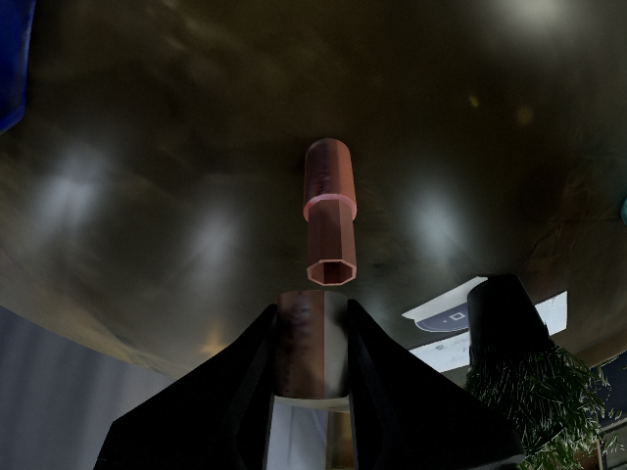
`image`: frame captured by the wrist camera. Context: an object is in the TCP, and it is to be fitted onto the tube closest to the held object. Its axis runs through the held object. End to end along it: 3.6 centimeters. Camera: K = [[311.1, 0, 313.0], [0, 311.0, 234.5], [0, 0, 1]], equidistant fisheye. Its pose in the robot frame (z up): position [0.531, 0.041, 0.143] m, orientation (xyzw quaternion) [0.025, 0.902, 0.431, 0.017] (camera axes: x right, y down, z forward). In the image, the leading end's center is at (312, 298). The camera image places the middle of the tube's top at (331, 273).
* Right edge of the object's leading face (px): (347, 298)
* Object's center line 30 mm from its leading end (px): (311, 380)
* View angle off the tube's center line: 58.3°
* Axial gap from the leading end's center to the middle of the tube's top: 12.8 mm
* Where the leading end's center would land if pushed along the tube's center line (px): (312, 268)
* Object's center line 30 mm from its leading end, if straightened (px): (311, 378)
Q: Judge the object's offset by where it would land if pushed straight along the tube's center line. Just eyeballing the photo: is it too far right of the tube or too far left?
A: It's too far left.
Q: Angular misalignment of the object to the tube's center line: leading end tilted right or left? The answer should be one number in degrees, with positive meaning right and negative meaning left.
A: 0.7
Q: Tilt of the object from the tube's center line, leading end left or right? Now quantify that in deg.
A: Right, 0.7°
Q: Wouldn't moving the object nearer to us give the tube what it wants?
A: No
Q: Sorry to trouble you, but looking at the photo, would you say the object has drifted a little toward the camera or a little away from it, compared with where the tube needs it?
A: toward
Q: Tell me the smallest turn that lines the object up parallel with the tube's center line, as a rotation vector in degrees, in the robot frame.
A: [14, -1, 0]
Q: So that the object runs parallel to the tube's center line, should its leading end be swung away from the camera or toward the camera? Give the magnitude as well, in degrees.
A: Away, 14.5°
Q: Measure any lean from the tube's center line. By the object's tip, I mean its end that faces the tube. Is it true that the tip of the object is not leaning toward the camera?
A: No
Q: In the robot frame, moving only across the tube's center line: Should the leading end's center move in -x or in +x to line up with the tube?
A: -x
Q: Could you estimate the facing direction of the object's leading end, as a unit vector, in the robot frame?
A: [-0.02, -0.25, -0.97]
